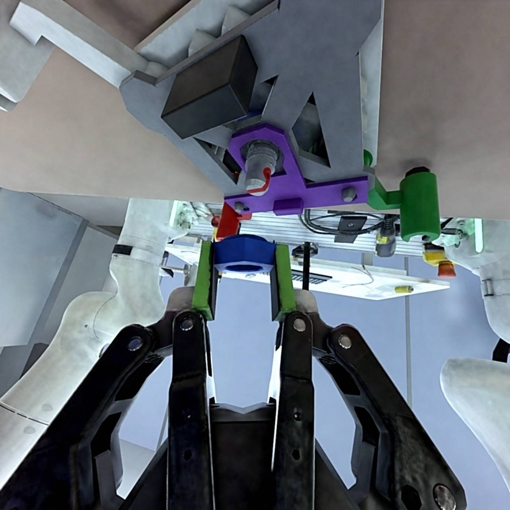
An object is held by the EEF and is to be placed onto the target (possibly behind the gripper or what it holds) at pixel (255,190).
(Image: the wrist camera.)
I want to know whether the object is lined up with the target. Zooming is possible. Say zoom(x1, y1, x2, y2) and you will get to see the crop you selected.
zoom(140, 130, 290, 280)
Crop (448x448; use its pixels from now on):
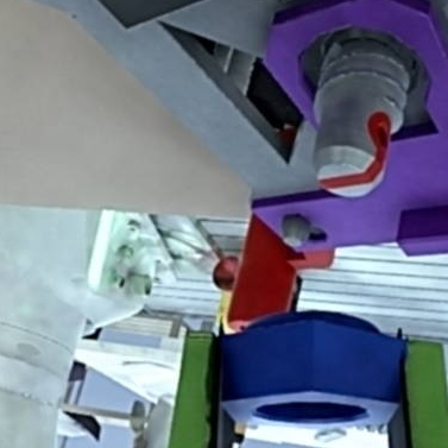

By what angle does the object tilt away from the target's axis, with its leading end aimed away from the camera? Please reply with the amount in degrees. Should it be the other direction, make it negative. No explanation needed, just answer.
0

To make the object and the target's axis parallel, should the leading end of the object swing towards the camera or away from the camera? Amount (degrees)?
0 deg

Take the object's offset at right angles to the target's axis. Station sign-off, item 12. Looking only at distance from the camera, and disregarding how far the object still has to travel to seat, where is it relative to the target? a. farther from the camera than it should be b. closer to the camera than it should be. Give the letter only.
b

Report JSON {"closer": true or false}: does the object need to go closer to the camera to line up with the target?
{"closer": false}

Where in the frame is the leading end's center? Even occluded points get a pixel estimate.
(312, 333)

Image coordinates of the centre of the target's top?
(344, 181)

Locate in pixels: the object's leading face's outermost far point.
(308, 353)

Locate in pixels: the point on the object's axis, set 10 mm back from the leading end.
(311, 382)

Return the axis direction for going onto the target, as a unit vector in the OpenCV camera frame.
[0.17, -0.95, 0.26]

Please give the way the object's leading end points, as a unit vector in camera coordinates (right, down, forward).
[0.00, -0.97, 0.25]

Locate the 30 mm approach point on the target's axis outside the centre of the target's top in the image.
(319, 309)

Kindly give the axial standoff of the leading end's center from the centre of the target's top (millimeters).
36.4 mm

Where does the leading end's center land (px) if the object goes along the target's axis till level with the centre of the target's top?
(344, 172)
